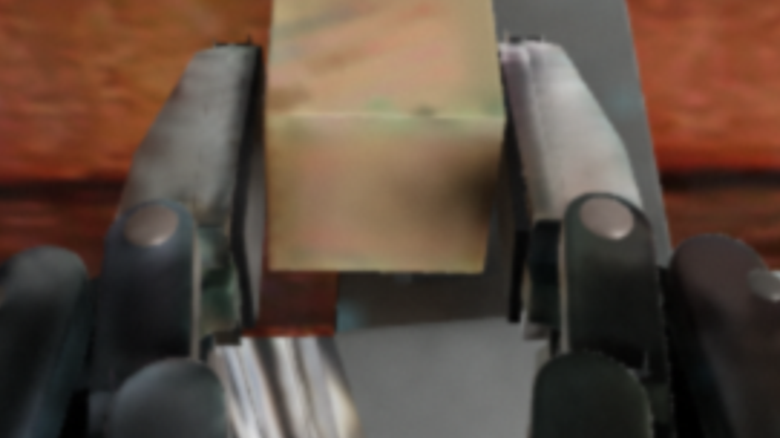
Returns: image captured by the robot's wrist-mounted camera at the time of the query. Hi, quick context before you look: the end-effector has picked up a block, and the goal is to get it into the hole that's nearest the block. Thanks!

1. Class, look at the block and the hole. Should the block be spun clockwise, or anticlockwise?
clockwise

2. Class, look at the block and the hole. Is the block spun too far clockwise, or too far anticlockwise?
anticlockwise

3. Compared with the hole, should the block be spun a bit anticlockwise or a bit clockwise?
clockwise

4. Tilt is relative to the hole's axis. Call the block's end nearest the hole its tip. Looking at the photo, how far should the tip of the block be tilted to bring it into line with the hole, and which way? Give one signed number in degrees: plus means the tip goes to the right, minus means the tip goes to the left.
11.9°

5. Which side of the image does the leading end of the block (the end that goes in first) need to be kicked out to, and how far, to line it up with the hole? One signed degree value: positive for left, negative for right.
-11.9°

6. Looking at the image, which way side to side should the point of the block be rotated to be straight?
Right

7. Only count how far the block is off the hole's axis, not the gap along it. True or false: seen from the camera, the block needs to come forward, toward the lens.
False

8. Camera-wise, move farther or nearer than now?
Farther

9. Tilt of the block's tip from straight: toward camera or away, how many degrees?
Away, 2.4°

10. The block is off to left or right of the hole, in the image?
Left
